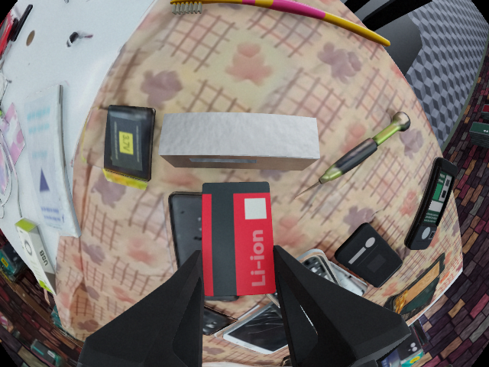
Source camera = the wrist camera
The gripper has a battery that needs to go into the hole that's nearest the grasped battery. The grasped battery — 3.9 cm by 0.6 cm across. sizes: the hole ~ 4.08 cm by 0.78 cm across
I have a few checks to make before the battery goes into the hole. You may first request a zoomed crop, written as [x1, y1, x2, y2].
[120, 140, 330, 350]
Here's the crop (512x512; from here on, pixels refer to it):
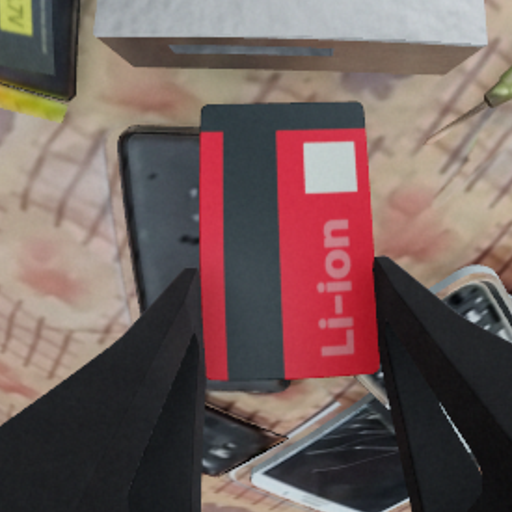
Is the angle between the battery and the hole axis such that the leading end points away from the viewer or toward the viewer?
Away
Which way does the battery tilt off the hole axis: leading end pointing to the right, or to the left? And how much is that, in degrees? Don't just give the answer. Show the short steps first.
Leading end at (282, 106)
50 mm back along its center line: (289, 317)
If it were straight, that would be at (277, 311)
The difference has a component of 10.0 px to the right
At about 4.3 px/mm, that's 10.0 / 4.3 = 2.3 mm
Its tail end leans asin(2.3 / 50) = 3° that way, so its leading end points to the left
So: Left, 3°
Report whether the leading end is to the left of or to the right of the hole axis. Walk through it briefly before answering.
Leading end at (282, 106), hole at (251, 50)
Gap along the axis ≈ 13.8 mm
Pushed straight in, it lands at (283, 51)
Its miss has a component of 32.6 px to the right
Scale that way ≈ 4.03 px/mm
Offset = 32.6 / 4.03 = 8.1 mm
So: Right
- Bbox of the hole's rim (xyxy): [167, 44, 334, 56]
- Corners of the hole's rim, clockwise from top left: (167, 44), (334, 48), (332, 56), (174, 53)
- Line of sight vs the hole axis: 75°
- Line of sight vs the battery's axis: 71°
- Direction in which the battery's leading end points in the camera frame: [-0.04, -0.95, 0.32]
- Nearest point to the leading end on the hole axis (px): (248, 105)
